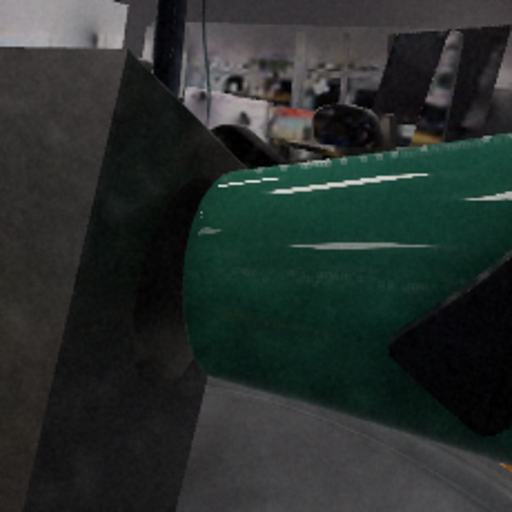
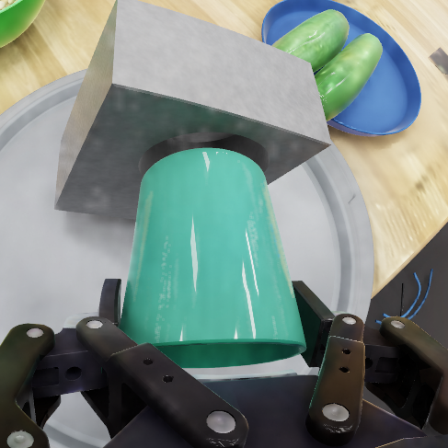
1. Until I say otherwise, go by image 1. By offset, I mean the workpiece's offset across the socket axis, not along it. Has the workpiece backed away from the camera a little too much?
No
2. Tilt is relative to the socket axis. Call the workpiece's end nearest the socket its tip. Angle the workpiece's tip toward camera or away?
toward
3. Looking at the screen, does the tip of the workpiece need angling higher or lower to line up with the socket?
Higher
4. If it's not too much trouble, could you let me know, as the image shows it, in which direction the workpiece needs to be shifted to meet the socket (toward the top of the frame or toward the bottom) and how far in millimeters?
Toward the bottom of the frame, 6.2 mm
